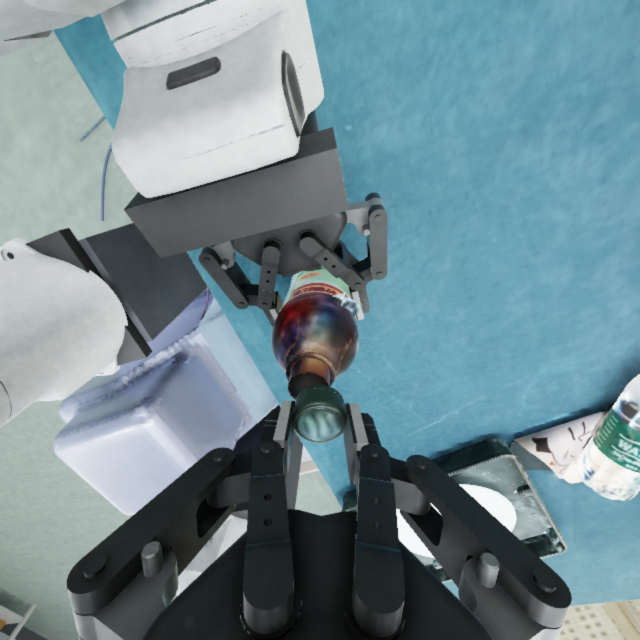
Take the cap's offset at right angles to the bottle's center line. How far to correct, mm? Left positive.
8 mm

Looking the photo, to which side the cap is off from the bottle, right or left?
Right

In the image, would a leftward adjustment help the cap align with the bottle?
Yes

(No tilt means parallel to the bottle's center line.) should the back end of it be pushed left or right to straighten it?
left

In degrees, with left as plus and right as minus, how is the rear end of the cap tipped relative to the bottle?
-3°

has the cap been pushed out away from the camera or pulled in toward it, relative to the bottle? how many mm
pushed out away from the camera, 2 mm

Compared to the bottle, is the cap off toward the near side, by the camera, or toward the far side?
Toward the far side, 2 mm.

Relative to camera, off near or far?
Far
